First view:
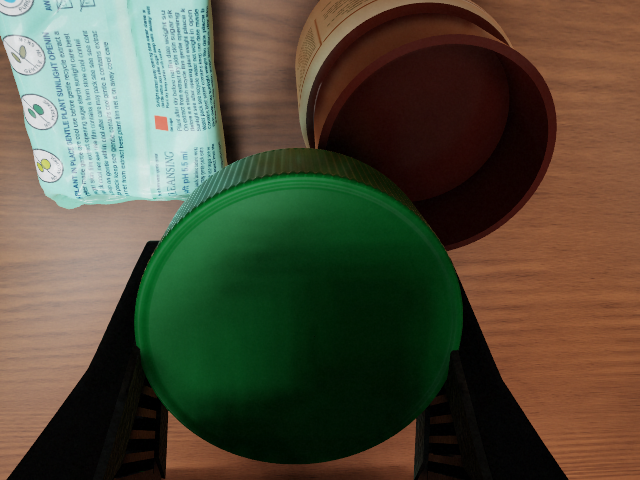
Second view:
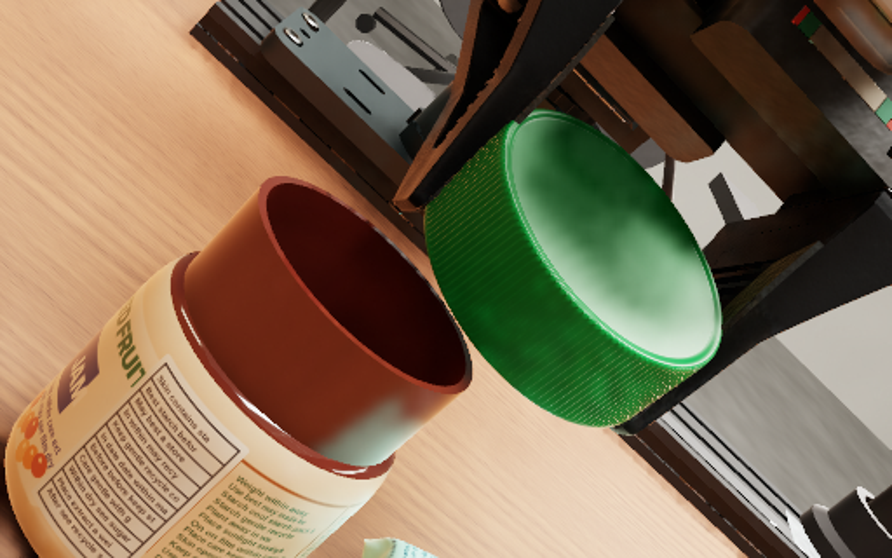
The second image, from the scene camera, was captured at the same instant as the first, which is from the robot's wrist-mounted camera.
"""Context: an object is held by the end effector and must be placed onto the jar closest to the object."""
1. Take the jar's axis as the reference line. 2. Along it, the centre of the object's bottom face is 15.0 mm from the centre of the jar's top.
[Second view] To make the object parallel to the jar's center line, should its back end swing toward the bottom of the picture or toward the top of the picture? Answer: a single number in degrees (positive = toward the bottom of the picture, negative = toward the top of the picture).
-4
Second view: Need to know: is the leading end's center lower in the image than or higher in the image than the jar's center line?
lower
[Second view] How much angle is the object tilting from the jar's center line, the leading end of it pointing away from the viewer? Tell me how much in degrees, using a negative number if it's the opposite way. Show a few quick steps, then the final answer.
If it were straight, the object would be seen about 75° from end-on
It's seen about 60° from end-on
Its back end leans 75 - 60 = 15° toward the viewer, so its leading end points away from the viewer
So: +15
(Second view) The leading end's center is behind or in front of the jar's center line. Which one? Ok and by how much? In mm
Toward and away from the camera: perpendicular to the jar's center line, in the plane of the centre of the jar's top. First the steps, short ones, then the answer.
The second view: leading end at x=539, y=294, jar at x=369, y=281
The first view: leading end at x=299, y=284, jar at x=436, y=159
Let g be the gap along the axis, d the offset away from the second view's camera, and s the offset downward in the second view
s ≈ 26.6 mm
In the second view it looks 25.1 mm out along the axis: 0.94 g + 0.34 d - 0.02 s = 25.1
In the first view it looks -42.8 mm across the axis (right is positive): -0.74 d - 0.68 s = -42.8
Solving: g = 15.2 mm, d = 33.4 mm
So: behind, 33.4 mm
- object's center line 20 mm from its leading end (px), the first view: x=301, y=324
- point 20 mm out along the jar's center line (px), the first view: x=459, y=202
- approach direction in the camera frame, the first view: [-0.06, -0.58, 0.81]
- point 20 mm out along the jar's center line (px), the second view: x=437, y=215
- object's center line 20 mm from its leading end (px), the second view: x=603, y=245
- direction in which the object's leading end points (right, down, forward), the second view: [-0.65, 0.53, 0.54]
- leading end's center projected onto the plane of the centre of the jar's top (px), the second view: x=491, y=337
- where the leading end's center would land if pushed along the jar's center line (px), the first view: x=297, y=248
